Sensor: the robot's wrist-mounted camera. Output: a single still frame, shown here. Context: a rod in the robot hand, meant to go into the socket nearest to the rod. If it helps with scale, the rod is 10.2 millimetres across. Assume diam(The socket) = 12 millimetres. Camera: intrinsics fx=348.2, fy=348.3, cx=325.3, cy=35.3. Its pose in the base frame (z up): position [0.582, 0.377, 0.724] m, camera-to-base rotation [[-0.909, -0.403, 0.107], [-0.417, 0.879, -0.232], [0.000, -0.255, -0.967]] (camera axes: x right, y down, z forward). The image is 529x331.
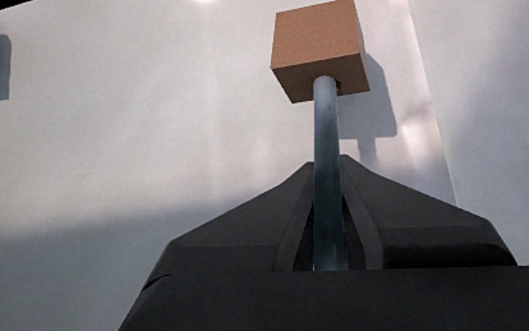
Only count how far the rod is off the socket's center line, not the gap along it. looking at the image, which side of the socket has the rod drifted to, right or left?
left
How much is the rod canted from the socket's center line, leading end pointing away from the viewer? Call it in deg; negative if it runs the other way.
2
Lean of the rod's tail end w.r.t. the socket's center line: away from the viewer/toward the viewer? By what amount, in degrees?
Toward, 2 degrees
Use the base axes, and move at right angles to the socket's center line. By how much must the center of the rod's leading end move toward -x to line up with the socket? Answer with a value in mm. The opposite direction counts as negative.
3
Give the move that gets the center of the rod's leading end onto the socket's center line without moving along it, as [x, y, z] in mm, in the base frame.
[-2.8, 1.4, -4.6]
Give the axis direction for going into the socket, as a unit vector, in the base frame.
[0.39, -0.79, -0.48]
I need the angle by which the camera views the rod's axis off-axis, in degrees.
53 degrees
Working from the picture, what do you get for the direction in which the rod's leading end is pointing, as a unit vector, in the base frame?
[0.38, -0.77, -0.50]
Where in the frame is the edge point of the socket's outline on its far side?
[329, 93]
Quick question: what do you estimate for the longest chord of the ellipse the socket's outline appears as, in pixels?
25 px
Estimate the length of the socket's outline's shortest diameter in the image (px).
15 px
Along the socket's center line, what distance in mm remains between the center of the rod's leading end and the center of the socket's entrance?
1 mm
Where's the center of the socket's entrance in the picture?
[328, 86]
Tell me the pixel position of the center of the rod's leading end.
[324, 81]
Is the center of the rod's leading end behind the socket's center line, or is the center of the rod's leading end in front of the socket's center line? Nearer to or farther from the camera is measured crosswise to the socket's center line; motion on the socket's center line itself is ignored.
In front
